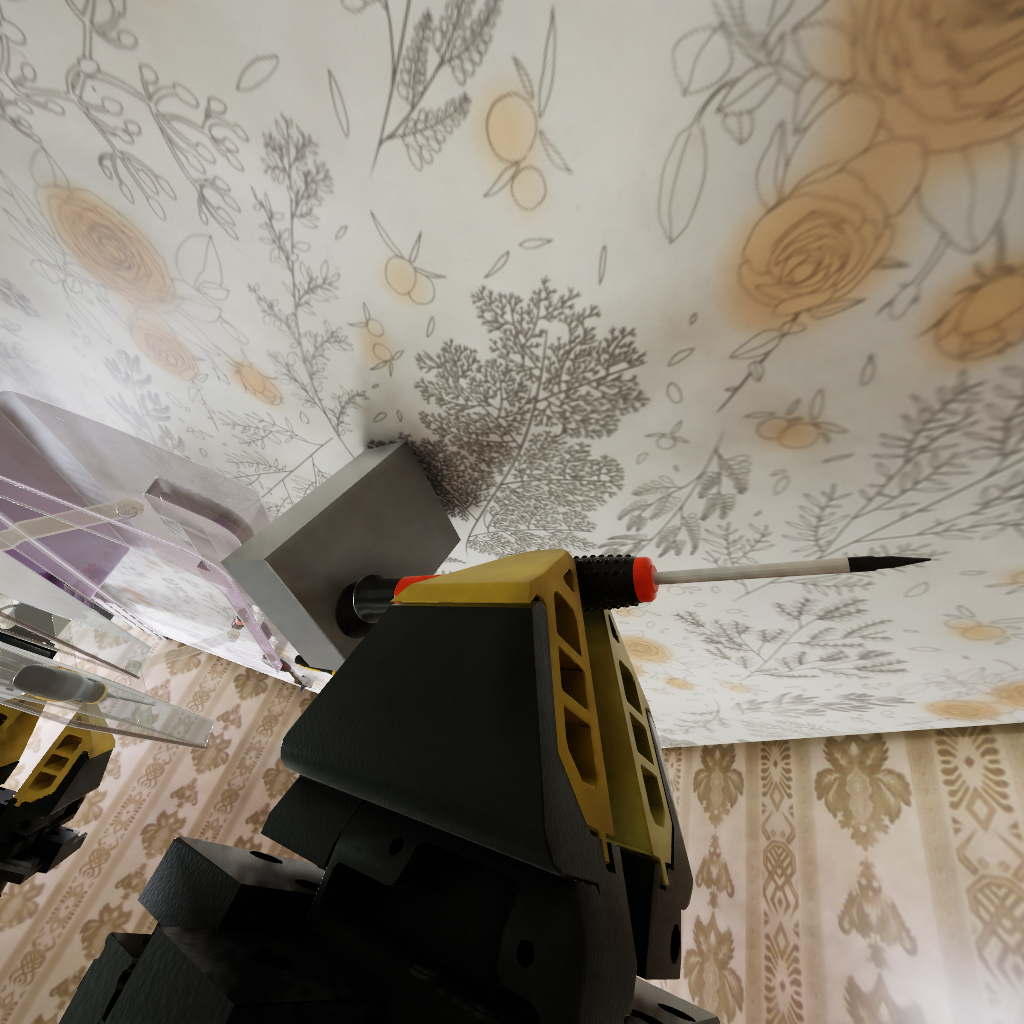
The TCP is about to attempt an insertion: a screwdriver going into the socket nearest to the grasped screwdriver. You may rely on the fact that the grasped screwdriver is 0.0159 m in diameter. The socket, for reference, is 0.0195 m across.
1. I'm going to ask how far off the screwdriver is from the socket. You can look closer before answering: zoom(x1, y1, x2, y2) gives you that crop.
zoom(280, 510, 430, 660)
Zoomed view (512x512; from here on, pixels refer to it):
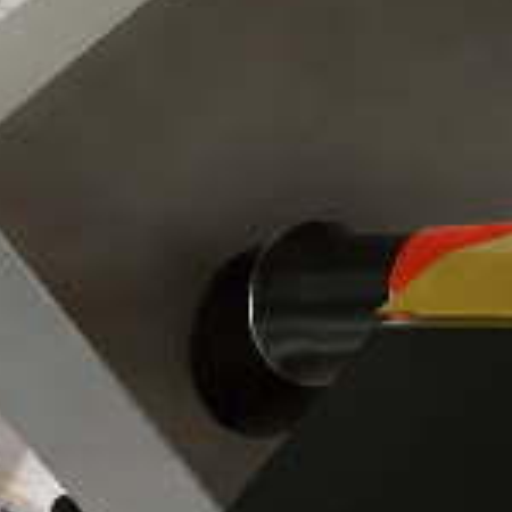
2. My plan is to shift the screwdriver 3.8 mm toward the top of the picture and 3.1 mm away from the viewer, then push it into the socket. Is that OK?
No. That move goes the wrong way. Tilt the screwdriver's tail end 4 degrees toward the bottom of the picture and 3 degrees toward the viewer, pivoting on its leading end. Move the screwdriver 3.8 mm toward the bottom of the picture and 3.1 mm away from the viewer. Then push it straight in.
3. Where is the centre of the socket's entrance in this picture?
(272, 339)
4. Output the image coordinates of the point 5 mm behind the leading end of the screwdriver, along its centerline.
(342, 299)
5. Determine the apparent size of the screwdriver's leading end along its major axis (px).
164 px
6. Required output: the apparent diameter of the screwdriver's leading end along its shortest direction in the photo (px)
124 px
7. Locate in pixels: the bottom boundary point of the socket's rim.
(262, 438)
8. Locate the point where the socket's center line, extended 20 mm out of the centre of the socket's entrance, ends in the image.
(408, 346)
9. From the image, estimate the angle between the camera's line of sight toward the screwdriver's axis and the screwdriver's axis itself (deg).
42 degrees
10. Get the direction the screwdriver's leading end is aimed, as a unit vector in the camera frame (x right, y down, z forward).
[-0.85, 0.14, 0.50]
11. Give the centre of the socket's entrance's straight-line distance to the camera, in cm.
17.6 cm
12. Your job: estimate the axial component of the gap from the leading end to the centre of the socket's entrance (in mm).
8.4 mm
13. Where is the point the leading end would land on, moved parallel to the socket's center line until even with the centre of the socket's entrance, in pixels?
(250, 300)
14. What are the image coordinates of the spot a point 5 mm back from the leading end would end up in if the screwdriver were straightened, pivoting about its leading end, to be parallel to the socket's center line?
(340, 303)
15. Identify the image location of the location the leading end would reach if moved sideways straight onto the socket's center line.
(327, 342)
